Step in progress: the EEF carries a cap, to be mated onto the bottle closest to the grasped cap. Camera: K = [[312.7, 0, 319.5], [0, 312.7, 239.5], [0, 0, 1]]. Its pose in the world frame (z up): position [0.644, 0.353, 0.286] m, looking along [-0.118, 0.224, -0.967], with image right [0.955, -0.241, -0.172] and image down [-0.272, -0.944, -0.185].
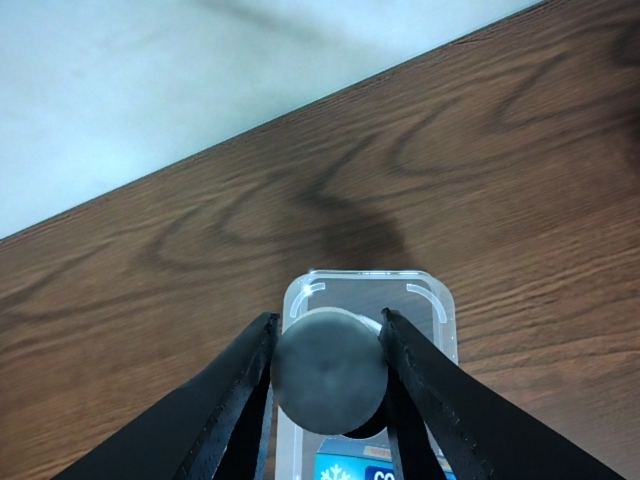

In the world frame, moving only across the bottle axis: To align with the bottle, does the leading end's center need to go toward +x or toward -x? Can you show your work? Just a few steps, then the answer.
Move to the right ≈ 7.1 mm, along [0.97, -0.24, 0.00]
Move toward the bottom of the picture ≈ 11.9 mm, along [-0.24, -0.97, 0.00]
x: 7.1 × 0.97 + 11.9 × -0.24 = 4.0 mm
Answer: +x

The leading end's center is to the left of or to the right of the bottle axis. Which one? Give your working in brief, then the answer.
Leading end at (328, 359), bottle at (355, 396)
Gap along the axis ≈ 7.0 mm
Pushed straight on, it lands at (332, 355)
Its miss has a component of 22.8 px to the left
Scale that way ≈ 3.19 px/mm
Offset = 22.8 / 3.19 = 7.1 mm
Answer: left

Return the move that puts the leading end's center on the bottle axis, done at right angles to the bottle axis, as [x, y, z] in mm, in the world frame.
[4.0, -13.3, 0.0]

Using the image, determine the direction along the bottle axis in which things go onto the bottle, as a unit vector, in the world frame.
[0.00, 0.00, -1.00]

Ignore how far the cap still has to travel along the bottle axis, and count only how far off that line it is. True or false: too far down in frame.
False

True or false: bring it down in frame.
True

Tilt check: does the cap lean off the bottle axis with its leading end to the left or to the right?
left

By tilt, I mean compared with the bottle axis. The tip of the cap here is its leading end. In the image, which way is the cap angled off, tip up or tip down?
Tip up

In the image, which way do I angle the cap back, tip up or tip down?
Tip down
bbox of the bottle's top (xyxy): [315, 353, 397, 441]
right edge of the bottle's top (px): (397, 398)
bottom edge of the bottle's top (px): (356, 441)
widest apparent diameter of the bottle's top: 89 px
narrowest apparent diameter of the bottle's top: 80 px
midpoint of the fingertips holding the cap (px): (328, 326)
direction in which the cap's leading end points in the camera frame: [0.03, 0.15, 0.99]
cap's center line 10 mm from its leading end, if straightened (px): (323, 366)
